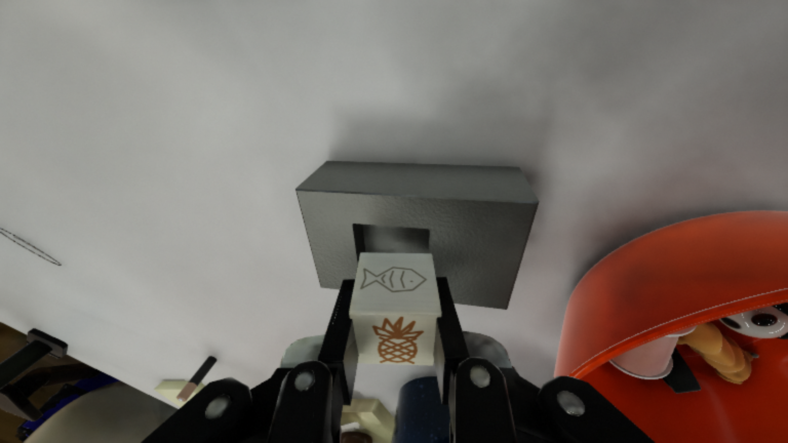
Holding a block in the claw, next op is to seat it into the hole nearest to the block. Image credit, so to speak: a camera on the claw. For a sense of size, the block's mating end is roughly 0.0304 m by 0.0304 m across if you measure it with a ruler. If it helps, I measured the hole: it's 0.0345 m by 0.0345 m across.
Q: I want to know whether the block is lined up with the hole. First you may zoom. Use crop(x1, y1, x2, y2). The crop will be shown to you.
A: crop(330, 180, 500, 350)
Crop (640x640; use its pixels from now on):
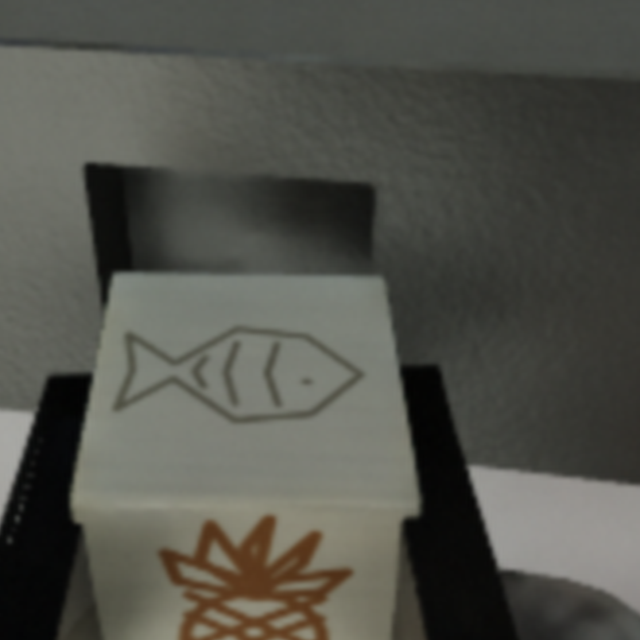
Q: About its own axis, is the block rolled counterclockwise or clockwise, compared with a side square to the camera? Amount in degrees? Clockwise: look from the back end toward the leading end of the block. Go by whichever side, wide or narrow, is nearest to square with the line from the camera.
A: 0 degrees
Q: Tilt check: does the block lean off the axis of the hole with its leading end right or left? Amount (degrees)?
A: left, 9 degrees
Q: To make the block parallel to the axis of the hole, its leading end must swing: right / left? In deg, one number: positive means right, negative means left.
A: 9
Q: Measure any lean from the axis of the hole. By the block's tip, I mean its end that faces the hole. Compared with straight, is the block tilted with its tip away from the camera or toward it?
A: It's tilted with its tip away from the camera.
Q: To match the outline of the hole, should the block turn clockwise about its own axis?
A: no
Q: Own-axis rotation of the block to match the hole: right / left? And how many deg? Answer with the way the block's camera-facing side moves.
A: left, 2 degrees
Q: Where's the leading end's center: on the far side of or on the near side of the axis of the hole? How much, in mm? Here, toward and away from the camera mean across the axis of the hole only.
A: far side, 4 mm
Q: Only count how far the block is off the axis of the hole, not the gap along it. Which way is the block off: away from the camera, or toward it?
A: away
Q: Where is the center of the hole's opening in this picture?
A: x=230, y=288
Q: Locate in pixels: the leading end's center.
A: x=246, y=371
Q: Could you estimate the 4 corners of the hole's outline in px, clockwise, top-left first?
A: x=81, y=162, x=375, y=183, x=365, y=401, x=111, y=373
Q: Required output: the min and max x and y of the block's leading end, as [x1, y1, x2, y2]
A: [110, 269, 386, 460]
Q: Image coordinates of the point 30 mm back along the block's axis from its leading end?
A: x=244, y=603
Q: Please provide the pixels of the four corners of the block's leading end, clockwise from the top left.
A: x=110, y=269, x=386, y=272, x=365, y=460, x=125, y=456
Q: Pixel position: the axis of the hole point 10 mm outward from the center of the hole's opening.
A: x=214, y=343
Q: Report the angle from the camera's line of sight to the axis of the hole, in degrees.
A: 42 degrees
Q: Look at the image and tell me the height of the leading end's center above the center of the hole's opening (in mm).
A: 9 mm
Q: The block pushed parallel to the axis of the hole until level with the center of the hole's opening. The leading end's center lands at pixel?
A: x=259, y=318
